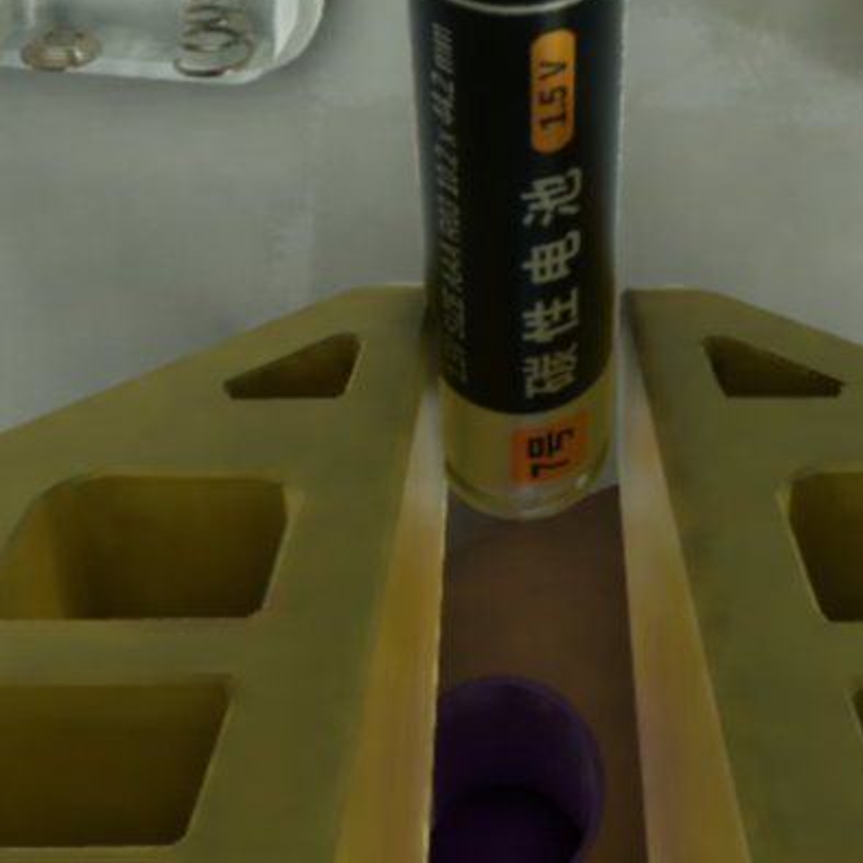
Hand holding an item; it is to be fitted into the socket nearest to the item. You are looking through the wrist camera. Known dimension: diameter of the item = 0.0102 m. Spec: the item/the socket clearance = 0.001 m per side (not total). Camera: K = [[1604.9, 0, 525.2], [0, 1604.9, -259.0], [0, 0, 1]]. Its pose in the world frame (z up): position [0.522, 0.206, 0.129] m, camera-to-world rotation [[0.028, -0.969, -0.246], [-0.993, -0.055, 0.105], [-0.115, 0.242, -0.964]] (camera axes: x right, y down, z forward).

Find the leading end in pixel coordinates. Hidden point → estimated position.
(522, 452)
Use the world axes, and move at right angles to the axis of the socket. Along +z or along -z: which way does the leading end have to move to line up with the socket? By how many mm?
+z, 7.3 mm
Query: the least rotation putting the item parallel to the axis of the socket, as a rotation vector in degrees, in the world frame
[0, -1, 0]
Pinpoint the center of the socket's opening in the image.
(499, 785)
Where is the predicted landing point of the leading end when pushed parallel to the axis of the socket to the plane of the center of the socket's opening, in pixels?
(528, 659)
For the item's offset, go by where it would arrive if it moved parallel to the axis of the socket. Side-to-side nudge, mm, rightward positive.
-2.2 mm
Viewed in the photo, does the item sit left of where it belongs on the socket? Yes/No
No
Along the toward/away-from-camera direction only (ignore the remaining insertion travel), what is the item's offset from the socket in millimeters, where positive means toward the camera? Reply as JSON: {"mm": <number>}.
{"mm": -7.6}
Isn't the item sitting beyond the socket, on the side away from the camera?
Yes
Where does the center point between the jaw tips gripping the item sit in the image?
(522, 341)
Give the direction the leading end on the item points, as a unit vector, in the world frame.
[-0.94, 0.01, -0.34]
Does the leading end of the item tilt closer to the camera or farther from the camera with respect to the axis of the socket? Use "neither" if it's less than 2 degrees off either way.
neither
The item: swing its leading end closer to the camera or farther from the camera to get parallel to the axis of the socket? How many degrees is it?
farther, 1 degree
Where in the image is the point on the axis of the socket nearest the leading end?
(489, 583)
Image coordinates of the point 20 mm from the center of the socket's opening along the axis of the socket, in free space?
(491, 625)
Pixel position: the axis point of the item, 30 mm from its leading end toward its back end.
(517, 89)
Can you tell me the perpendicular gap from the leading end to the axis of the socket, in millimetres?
7.9 mm
